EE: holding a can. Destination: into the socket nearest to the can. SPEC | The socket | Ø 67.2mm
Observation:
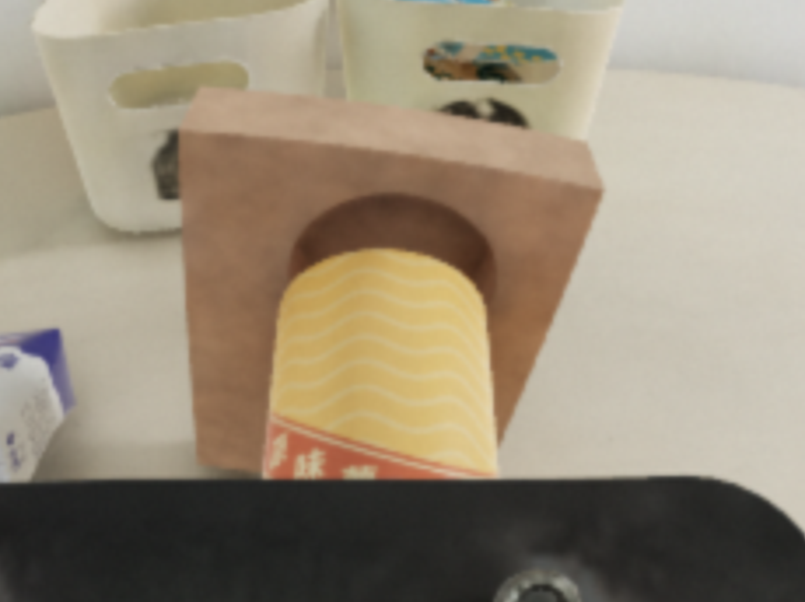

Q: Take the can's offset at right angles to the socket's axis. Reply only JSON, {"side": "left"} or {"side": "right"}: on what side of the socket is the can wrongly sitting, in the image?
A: {"side": "left"}

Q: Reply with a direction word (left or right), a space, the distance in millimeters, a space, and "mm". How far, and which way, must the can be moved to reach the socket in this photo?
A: right 3 mm

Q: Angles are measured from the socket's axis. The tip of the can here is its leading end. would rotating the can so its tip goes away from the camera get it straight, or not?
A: yes

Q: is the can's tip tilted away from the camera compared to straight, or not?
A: no

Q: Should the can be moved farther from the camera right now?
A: No

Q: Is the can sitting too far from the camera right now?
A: Yes

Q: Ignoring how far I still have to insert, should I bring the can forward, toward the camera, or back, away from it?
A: I should bring it forward.
